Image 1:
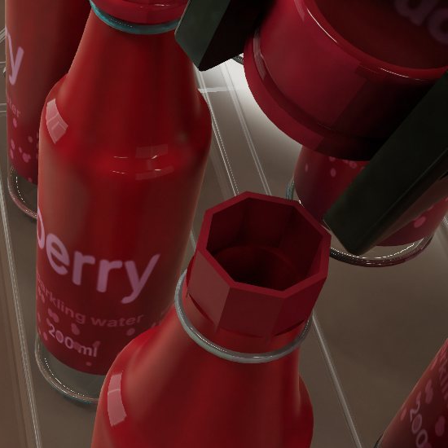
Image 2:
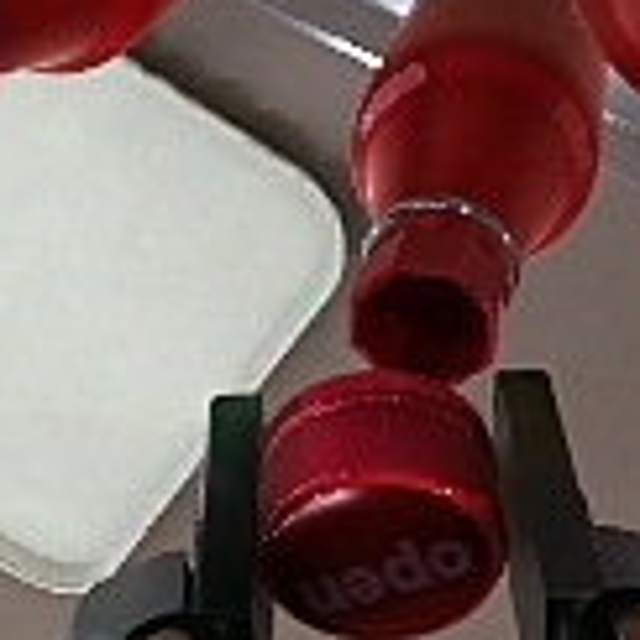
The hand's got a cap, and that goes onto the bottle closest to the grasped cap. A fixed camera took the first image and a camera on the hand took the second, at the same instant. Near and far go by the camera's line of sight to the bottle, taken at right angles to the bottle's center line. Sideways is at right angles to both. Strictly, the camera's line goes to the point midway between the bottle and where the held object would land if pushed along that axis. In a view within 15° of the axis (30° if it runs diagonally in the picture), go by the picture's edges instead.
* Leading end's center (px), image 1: (340,75)
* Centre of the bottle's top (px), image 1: (264,242)
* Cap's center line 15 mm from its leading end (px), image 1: (389,4)
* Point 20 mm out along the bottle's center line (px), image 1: (292,163)
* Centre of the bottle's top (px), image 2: (421,329)
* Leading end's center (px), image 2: (375,464)
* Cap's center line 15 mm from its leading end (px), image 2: (380,552)
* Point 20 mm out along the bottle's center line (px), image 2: (398,410)
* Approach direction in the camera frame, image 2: [0.25, -0.58, 0.78]
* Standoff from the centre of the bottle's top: 36.1 mm
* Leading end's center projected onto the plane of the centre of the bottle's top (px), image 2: (421,307)
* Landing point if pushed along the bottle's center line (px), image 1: (282,232)

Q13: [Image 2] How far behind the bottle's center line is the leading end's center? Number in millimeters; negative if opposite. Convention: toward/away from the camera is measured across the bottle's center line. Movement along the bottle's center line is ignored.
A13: -4.0

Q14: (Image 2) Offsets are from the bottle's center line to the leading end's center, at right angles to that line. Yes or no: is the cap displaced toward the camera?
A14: Yes

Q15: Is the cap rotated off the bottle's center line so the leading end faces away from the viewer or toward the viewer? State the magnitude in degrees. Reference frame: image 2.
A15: Away, 3.3 deg

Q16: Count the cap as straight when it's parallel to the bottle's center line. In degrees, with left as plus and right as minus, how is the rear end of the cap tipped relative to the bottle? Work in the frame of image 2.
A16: -12.9°

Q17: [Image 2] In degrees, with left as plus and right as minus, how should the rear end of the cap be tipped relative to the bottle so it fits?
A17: +12.9°
